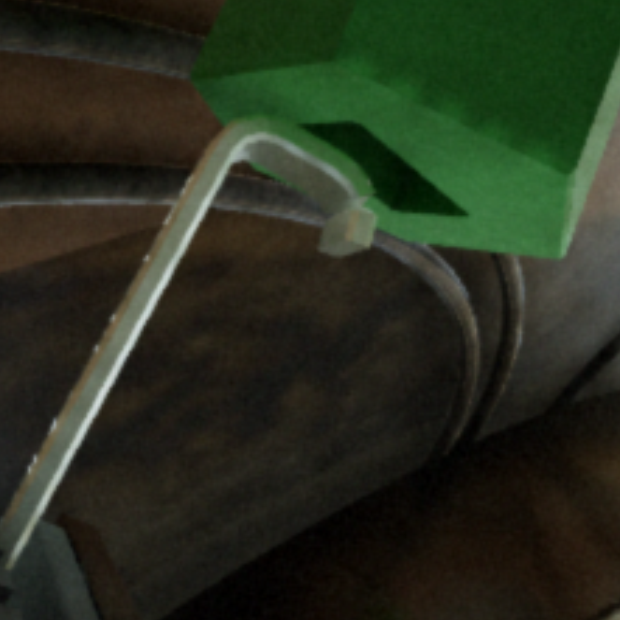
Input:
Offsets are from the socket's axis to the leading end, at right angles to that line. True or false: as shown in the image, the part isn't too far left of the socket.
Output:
False
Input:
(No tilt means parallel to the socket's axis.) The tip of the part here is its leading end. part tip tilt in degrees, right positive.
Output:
3
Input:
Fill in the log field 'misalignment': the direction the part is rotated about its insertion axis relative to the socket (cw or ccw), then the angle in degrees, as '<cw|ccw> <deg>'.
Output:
ccw 27
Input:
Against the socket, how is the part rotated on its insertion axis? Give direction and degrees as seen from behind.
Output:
Anticlockwise 27°
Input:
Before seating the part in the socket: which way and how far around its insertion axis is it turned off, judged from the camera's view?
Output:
counterclockwise 27°
